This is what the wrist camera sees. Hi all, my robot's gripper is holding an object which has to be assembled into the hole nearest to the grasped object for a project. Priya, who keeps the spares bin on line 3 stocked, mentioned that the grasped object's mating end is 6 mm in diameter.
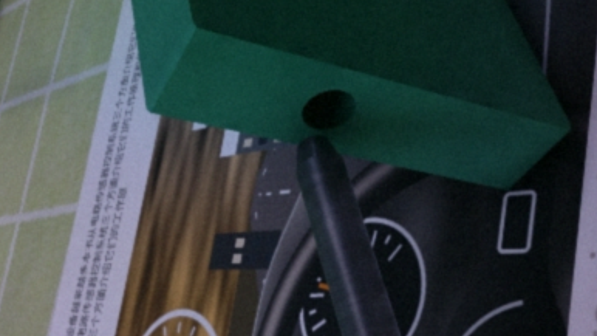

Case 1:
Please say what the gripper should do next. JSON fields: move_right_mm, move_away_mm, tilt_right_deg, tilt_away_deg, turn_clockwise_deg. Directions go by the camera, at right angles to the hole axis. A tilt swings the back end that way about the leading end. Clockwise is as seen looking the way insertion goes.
{"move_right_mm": 3.0, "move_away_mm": -2.5, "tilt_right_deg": -1, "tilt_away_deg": -5, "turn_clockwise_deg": 0}
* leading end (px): (313, 145)
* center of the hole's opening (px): (329, 110)
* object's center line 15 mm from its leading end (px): (345, 249)
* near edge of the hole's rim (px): (323, 91)
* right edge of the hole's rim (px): (355, 102)
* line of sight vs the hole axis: 49 deg
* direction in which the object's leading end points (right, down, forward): [-0.21, -0.83, 0.51]
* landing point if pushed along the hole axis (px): (308, 130)
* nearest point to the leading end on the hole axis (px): (333, 125)
